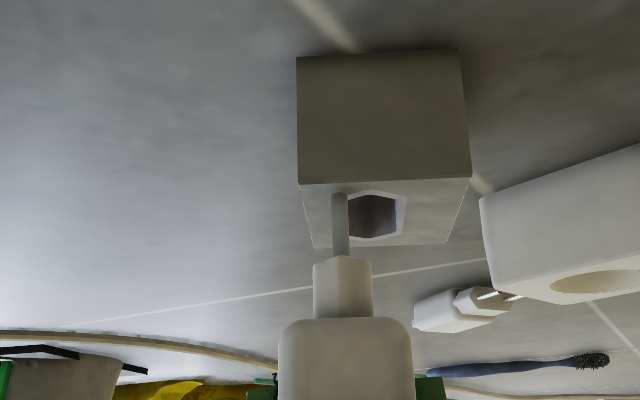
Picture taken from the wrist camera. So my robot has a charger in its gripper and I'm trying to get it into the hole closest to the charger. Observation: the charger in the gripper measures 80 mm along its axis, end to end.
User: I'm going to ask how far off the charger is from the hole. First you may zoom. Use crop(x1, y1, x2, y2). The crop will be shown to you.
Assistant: crop(150, 40, 510, 400)
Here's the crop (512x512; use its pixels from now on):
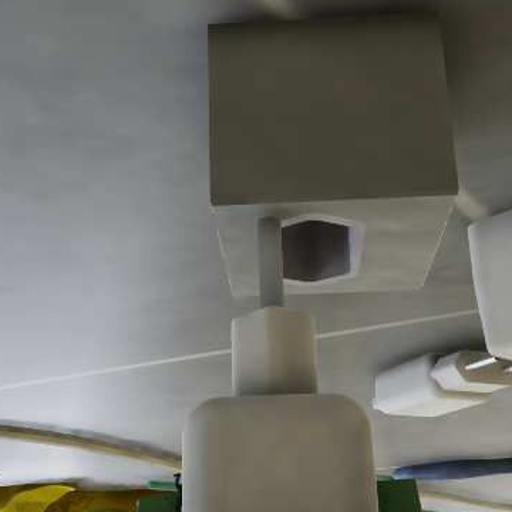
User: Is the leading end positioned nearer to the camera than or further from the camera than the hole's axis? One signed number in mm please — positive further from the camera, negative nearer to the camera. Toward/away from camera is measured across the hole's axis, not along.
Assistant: -10.3
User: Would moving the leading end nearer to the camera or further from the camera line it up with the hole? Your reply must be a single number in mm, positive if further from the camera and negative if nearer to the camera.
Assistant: 10.3
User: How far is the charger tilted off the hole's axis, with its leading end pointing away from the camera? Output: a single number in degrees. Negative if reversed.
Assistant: 5.5
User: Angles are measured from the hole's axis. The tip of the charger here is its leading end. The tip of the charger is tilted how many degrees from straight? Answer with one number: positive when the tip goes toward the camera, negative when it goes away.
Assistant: -5.5°
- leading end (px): [270, 245]
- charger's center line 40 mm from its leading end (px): [279, 477]
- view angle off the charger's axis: 64.5°
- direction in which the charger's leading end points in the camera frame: [-0.02, -0.89, 0.45]
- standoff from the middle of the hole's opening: 1.8 mm
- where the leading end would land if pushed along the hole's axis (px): [269, 236]
